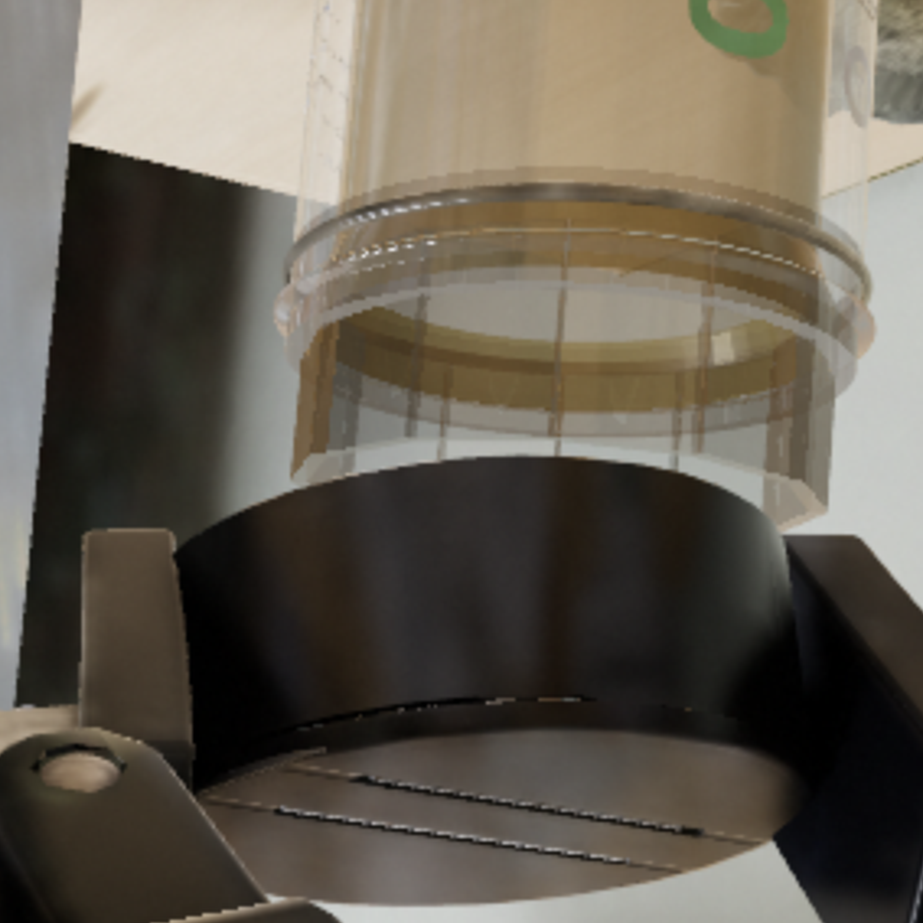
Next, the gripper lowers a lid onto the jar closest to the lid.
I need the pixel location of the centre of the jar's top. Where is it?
(550, 497)
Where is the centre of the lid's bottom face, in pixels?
(456, 592)
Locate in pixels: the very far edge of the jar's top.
(542, 545)
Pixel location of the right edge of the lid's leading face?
(781, 568)
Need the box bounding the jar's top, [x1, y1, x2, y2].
[293, 437, 825, 547]
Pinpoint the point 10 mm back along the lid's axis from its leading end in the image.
(467, 710)
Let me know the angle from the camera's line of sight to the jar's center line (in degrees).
78.1
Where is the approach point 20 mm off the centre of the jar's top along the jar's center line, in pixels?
(531, 734)
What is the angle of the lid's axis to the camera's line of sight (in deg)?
68.0
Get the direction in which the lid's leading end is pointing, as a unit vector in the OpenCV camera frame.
[-0.01, -0.93, 0.36]
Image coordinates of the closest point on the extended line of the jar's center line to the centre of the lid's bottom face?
(541, 615)
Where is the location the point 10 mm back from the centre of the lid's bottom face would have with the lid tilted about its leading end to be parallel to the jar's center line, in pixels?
(446, 716)
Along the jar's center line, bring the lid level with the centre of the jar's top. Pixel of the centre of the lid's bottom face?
(467, 469)
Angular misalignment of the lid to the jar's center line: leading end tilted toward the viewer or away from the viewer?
Away
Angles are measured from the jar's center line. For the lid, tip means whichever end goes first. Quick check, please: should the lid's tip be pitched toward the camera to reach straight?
Yes
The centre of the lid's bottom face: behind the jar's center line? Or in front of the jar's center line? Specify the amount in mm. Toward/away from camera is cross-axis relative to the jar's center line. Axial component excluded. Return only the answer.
9 mm in front
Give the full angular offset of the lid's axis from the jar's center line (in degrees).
15.8
